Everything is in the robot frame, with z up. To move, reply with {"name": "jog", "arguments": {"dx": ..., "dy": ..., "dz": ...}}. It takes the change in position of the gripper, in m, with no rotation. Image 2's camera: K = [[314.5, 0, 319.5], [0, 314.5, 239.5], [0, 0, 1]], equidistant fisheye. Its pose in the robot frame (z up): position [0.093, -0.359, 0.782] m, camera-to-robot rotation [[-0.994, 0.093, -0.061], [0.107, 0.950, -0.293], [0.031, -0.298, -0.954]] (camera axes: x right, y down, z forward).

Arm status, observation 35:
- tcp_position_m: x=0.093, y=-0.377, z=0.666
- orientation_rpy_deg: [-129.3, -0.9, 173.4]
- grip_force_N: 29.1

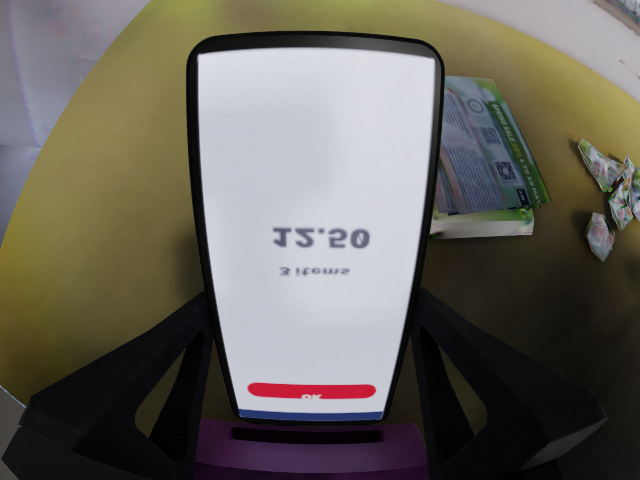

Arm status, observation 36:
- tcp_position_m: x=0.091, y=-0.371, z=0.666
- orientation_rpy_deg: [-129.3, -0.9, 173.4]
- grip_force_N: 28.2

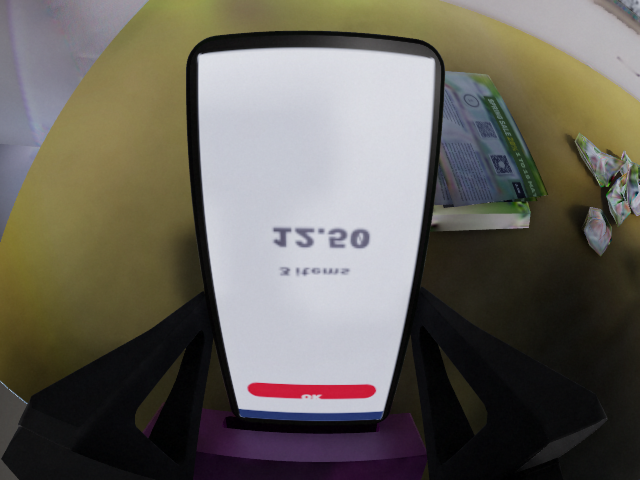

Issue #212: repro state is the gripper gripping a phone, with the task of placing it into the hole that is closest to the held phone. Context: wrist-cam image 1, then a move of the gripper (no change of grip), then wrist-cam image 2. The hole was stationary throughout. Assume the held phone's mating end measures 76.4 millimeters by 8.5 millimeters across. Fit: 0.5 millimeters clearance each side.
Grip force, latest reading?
28.2 N

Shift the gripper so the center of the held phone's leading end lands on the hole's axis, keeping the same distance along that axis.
{"name": "jog", "arguments": {"dx": 0.005, "dy": 0.001, "dz": 0.003}}
